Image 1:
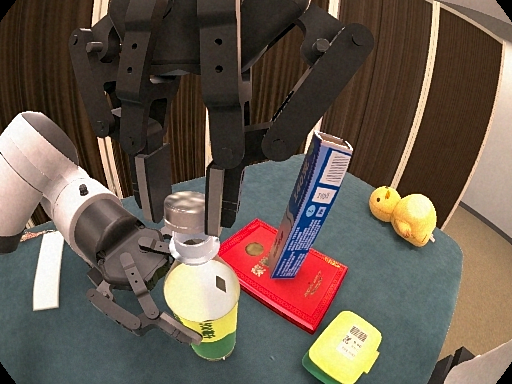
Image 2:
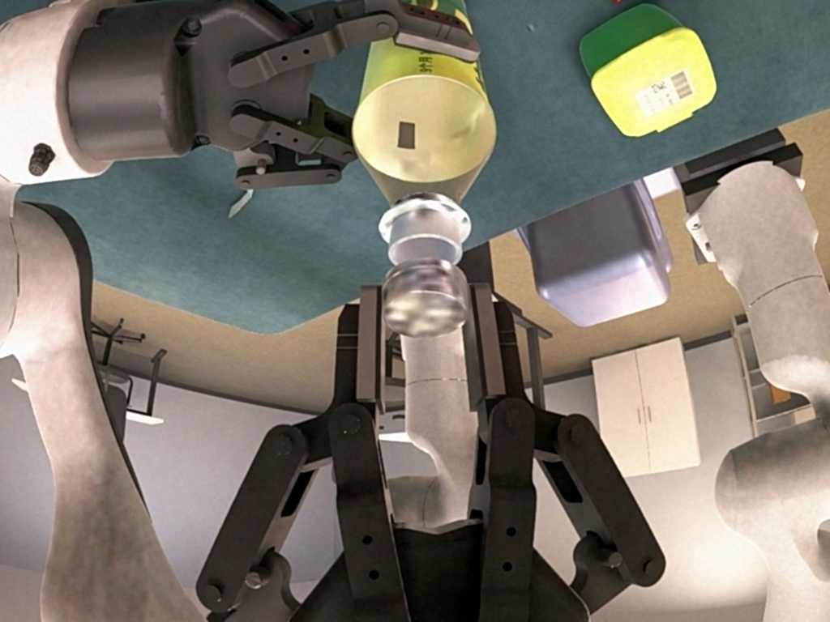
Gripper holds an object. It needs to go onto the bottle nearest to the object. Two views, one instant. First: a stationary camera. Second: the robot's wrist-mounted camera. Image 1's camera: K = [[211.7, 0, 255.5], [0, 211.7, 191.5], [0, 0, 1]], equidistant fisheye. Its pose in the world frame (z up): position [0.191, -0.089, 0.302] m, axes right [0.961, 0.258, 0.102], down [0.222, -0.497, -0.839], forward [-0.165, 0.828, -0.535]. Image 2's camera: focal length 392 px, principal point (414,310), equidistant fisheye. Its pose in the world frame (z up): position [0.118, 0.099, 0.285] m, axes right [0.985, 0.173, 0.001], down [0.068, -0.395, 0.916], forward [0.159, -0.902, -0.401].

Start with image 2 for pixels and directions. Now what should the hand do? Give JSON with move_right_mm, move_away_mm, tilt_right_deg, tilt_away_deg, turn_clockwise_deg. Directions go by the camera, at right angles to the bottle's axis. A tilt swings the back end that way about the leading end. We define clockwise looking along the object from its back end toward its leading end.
{"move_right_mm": 0.5, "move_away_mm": -2.5, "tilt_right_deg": -2, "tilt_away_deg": 12, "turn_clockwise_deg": 0}
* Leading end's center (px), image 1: (188,220)
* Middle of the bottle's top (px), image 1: (192,231)
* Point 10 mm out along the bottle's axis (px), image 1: (190,218)
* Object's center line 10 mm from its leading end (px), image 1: (189,204)
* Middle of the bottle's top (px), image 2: (425,255)
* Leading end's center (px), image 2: (424,286)
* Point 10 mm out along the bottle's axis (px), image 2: (425,282)
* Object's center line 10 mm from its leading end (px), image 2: (425,311)
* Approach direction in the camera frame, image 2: [0.00, -0.92, 0.40]
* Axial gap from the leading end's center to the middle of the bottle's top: 10 mm
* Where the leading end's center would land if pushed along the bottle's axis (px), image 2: (424,259)
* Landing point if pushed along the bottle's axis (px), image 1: (190,234)

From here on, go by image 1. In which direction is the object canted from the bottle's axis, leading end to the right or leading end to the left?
Left

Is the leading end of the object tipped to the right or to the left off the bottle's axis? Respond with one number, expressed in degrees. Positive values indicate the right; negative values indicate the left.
-6.4
